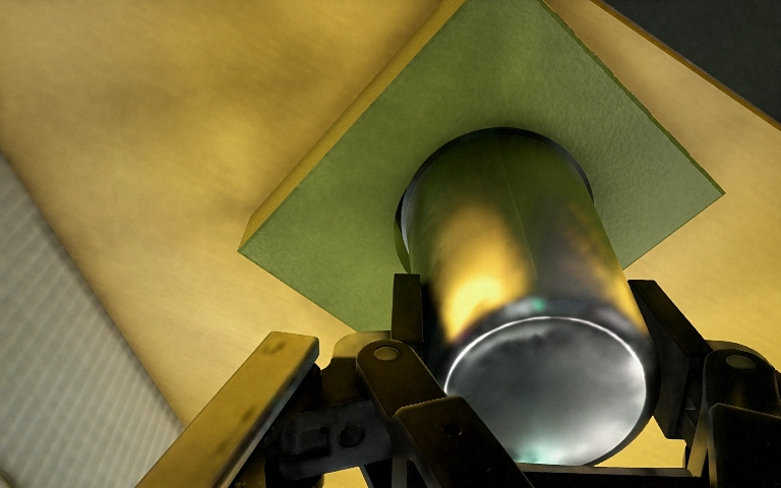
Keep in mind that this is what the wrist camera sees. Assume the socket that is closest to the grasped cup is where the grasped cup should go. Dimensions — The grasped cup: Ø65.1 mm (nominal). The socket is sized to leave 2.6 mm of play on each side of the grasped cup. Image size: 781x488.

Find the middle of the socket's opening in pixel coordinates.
(493, 231)
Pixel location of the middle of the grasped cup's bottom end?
(496, 219)
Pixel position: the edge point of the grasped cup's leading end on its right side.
(592, 194)
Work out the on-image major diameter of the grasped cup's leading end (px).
193 px
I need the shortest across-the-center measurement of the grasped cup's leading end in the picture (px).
171 px
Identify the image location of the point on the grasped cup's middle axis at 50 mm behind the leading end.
(517, 297)
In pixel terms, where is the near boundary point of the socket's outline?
(470, 142)
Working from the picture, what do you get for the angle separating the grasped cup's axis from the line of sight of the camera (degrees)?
26°
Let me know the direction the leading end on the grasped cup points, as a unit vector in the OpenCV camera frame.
[0.03, -0.46, 0.89]
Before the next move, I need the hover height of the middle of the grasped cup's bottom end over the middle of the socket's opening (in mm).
4 mm
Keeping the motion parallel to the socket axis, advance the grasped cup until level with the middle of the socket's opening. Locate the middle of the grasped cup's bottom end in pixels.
(494, 214)
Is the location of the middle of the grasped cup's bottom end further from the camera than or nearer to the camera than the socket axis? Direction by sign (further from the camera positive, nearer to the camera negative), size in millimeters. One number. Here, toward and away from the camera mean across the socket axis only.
-7
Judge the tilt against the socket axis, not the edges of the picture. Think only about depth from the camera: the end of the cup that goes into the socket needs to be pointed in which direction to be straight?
Toward the camera
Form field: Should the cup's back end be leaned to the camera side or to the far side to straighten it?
The back end should be leaned 6° to the far side.
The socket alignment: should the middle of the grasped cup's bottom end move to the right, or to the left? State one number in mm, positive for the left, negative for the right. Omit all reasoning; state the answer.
2
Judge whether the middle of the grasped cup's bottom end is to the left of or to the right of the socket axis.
Right
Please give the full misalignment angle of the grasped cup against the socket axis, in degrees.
6°
